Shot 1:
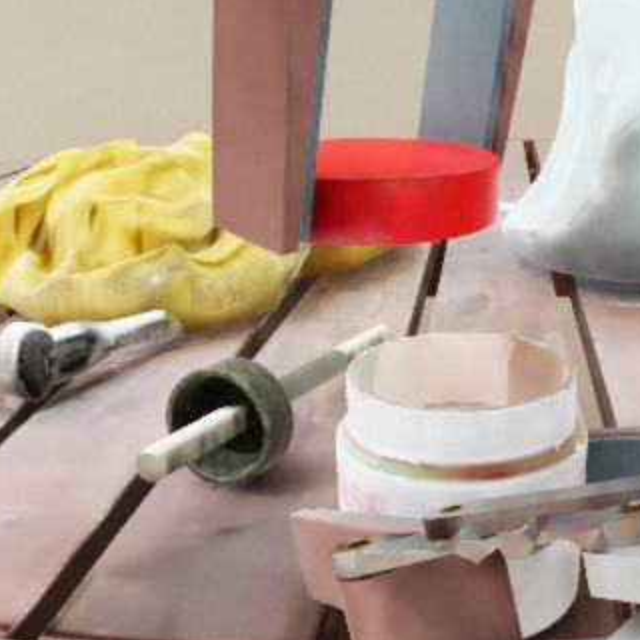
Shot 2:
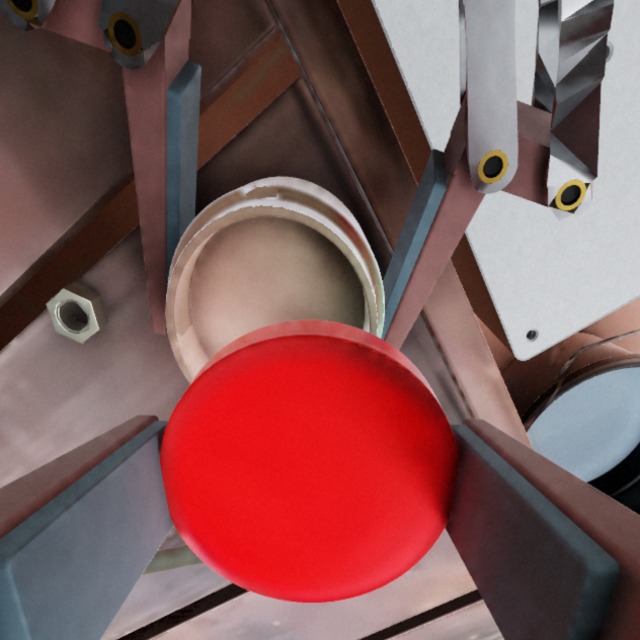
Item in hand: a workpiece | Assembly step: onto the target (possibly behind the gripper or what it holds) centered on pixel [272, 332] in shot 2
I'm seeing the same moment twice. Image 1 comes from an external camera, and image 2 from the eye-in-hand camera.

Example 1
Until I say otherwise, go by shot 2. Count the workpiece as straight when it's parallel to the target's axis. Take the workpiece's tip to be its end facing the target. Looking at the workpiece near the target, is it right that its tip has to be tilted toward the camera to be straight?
Yes
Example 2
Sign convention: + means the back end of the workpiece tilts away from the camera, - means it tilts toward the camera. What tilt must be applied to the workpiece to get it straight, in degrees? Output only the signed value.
+2.7
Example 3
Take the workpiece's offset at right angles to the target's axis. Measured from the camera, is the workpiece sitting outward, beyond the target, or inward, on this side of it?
Outward
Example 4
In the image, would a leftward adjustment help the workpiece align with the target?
Yes
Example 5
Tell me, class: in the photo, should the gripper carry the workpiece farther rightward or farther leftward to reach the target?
It should carry it farther leftward.
